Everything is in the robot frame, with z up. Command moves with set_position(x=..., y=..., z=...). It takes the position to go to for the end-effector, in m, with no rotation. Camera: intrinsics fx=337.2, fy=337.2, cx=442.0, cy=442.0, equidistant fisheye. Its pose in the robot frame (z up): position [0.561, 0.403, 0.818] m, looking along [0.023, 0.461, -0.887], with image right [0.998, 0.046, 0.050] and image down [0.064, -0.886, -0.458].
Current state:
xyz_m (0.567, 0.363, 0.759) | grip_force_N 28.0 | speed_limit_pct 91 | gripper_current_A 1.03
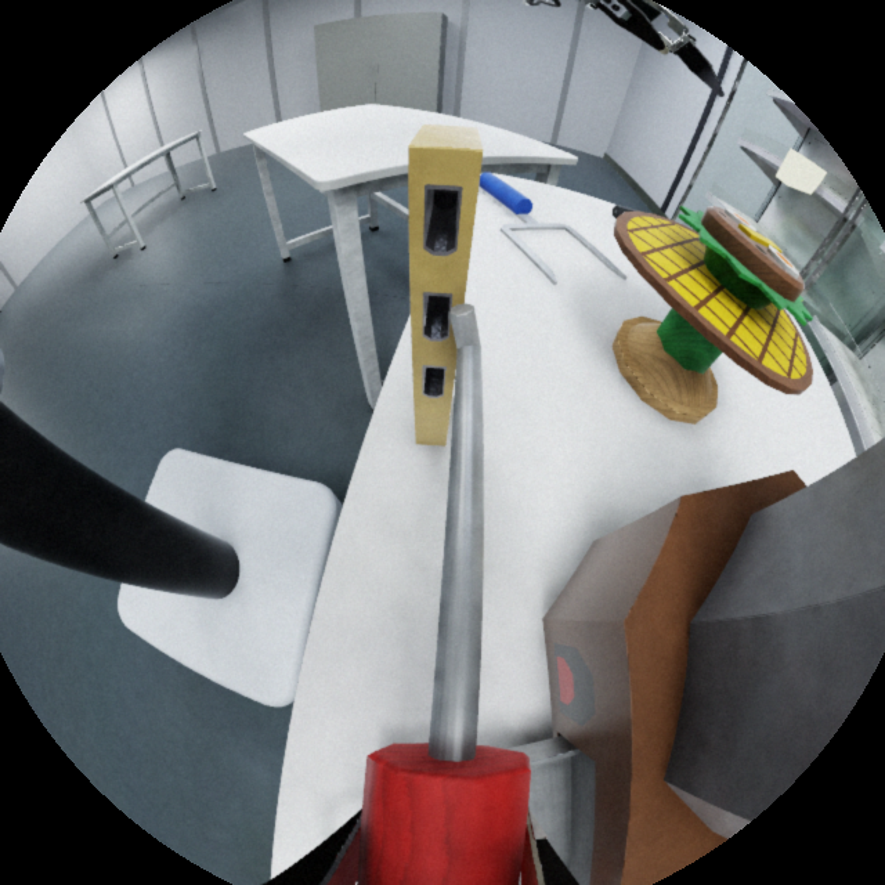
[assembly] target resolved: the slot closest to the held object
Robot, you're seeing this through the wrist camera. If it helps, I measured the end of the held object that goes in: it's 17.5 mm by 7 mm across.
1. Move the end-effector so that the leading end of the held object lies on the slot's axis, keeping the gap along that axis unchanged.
set_position(x=0.558, y=0.363, z=0.758)
